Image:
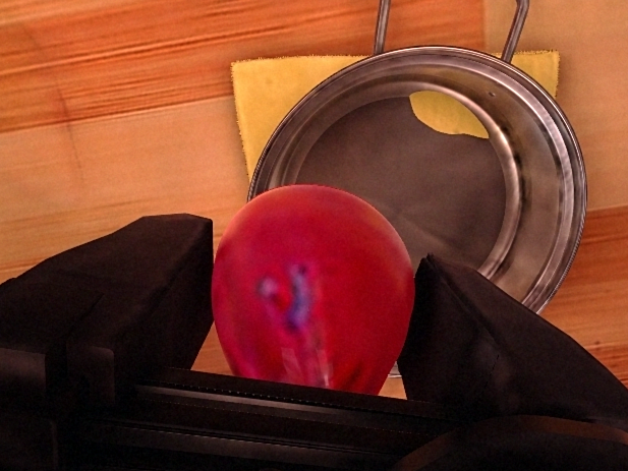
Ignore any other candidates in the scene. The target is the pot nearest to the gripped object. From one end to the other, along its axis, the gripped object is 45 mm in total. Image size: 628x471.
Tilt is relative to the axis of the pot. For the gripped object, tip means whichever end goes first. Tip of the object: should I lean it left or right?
Right.
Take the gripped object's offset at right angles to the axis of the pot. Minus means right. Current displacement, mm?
29.0 mm
